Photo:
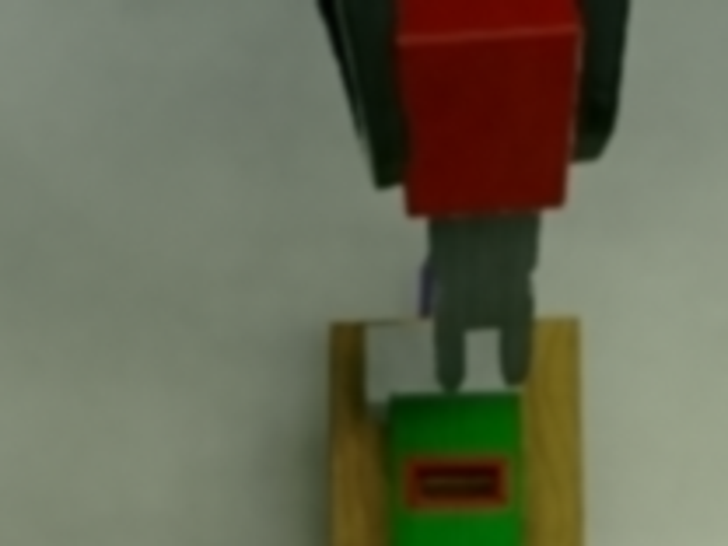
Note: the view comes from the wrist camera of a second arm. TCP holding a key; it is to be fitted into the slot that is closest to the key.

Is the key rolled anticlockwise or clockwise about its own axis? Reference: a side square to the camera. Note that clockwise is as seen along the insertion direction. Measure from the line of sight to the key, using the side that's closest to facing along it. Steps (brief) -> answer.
Across its bottom, its midline runs from (440, 387) to (523, 382)
Square to the camera, that would run from (440, 385) to (523, 384)
So it's rolled about 5° anticlockwise
Answer: Anticlockwise

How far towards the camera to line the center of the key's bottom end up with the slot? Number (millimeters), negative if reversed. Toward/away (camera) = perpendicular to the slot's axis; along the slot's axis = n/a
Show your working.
Bottom at (482, 384), slot at (456, 483)
Gap along the axis ≈ 37.2 mm
Pushed straight in, it lands at (478, 484)
Its miss has a component of 1.6 px nearer to the camera
Scale that way ≈ 4.55 px/mm
Offset = 1.6 / 4.55 = 0.4 mm
Answer: -0.4

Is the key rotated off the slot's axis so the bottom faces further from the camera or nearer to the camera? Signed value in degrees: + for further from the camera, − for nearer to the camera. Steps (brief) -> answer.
If it were straight, the key would be seen about 31° from end-on
It's seen about 48° from end-on
Its top leans 48 - 31 = 17° further from the camera, so its bottom points nearer to the camera
Answer: -17

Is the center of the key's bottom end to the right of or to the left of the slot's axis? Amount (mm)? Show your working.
Bottom at (482, 384), slot at (456, 483)
Gap along the axis ≈ 37.2 mm
Pushed straight in, it lands at (478, 484)
Its miss has a component of 22.4 px to the right
Scale that way ≈ 4.66 px/mm
Offset = 22.4 / 4.66 = 4.8 mm
Answer: 4.8 mm right

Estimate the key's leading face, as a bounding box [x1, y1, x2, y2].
[439, 374, 524, 395]

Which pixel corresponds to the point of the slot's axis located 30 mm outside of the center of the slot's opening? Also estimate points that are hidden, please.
(454, 405)
